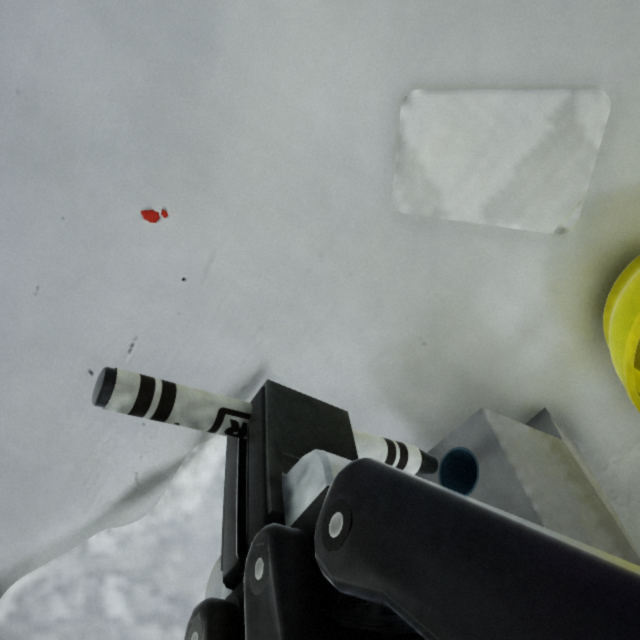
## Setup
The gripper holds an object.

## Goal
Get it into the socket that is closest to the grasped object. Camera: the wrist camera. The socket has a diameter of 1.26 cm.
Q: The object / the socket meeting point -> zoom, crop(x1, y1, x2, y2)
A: crop(330, 360, 520, 550)
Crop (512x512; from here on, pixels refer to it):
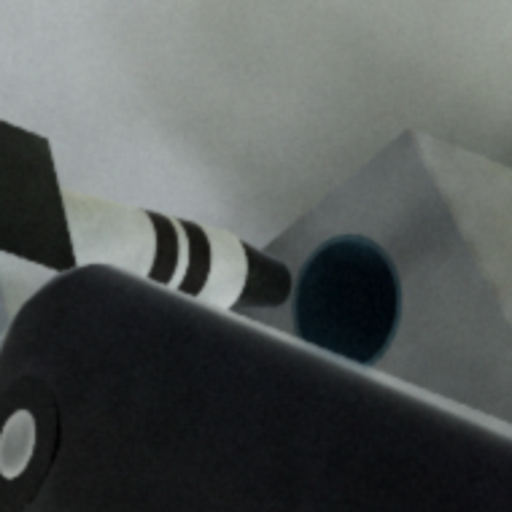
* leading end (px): (278, 285)
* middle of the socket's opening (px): (345, 303)
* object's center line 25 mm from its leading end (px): (89, 240)
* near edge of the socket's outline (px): (395, 317)
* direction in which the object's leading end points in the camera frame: [0.80, 0.31, 0.51]

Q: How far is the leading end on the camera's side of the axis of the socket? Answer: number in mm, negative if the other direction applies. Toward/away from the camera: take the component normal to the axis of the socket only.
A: -3.4

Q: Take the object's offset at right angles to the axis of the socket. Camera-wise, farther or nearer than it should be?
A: Farther

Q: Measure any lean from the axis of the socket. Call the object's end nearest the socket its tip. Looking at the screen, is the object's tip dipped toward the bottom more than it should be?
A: No

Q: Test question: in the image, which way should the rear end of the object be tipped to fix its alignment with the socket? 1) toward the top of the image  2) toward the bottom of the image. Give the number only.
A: 1
